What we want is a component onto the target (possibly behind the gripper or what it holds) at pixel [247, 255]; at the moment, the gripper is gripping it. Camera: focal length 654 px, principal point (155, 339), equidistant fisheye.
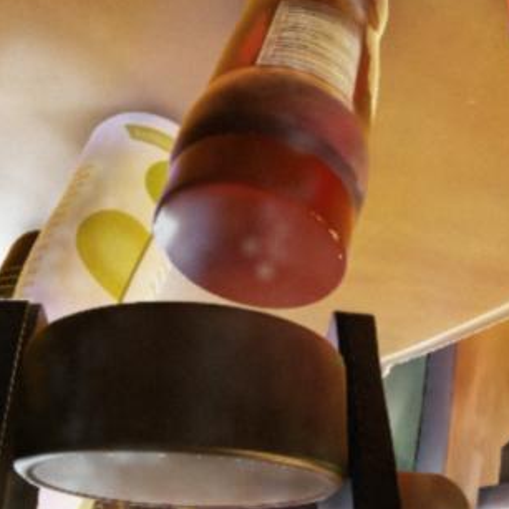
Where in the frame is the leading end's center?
(184, 368)
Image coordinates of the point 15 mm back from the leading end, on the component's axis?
(180, 462)
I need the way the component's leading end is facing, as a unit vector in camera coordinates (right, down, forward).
[0.05, -0.93, 0.38]
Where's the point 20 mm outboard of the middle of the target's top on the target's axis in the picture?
(223, 338)
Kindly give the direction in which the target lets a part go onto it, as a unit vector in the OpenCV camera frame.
[0.30, -0.84, 0.45]
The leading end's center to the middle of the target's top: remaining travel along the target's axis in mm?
35.0 mm
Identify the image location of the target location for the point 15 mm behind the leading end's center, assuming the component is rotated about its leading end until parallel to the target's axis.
(156, 455)
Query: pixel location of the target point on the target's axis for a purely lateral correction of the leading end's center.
(202, 410)
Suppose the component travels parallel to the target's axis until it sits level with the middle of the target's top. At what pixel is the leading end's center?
(236, 203)
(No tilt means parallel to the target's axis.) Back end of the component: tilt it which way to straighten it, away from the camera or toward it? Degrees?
Toward the camera, 5°
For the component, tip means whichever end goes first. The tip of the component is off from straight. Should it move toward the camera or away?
away
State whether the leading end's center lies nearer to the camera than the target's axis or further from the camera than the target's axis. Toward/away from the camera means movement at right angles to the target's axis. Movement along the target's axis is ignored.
Nearer
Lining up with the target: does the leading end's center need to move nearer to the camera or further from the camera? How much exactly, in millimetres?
Further, 14.4 mm
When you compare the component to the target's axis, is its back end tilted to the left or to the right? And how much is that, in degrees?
Right, 14°
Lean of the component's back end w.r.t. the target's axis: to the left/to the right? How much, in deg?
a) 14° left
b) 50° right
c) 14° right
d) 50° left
c
